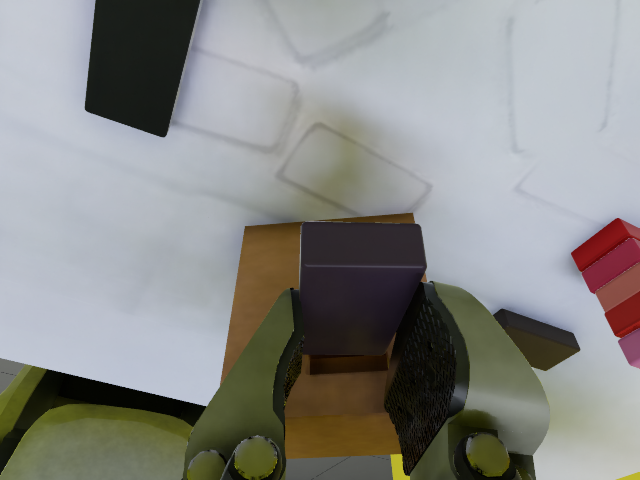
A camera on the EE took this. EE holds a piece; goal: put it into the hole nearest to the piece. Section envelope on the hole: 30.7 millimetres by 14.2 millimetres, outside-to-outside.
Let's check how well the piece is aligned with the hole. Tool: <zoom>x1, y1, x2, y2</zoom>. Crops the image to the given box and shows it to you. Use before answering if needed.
<zoom>210, 100, 560, 450</zoom>
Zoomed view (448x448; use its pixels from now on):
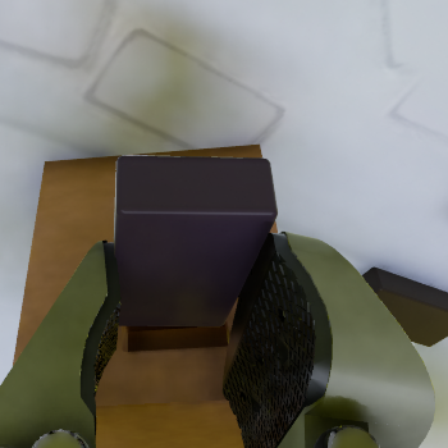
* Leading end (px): (167, 304)
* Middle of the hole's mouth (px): (174, 326)
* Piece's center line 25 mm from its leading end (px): (177, 263)
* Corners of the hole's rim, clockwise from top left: (122, 308), (225, 302), (230, 346), (121, 352)
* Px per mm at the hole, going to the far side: 3.1
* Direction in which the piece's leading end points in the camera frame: [-0.05, 0.54, 0.84]
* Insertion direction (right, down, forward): [0.11, 0.70, 0.71]
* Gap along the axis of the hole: 18.0 mm
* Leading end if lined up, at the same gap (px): (169, 291)
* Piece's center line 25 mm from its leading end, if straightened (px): (159, 245)
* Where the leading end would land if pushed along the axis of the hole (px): (172, 339)
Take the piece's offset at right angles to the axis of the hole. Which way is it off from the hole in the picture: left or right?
Left
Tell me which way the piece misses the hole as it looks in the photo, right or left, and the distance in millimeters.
Left, 1.1 millimeters
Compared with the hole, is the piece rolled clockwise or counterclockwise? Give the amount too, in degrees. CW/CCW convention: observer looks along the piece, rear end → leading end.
0°
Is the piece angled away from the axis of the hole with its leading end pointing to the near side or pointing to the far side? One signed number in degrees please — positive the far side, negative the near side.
12
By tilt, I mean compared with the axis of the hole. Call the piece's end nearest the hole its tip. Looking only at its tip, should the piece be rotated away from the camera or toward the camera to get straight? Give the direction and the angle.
Toward the camera, 12°
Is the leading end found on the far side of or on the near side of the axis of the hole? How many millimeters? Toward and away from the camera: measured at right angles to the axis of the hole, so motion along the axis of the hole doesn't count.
3.8 mm to the near side
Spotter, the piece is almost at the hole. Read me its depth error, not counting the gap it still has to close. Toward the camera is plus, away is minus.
+3.8 mm
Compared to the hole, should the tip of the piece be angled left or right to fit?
Right.
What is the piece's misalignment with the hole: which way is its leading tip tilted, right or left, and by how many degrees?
Left, 8 degrees
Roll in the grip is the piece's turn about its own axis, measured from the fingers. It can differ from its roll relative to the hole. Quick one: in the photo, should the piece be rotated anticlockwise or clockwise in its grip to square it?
It should be rotated clockwise in its grip.
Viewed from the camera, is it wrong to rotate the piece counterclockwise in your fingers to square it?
Yes
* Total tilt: 15°
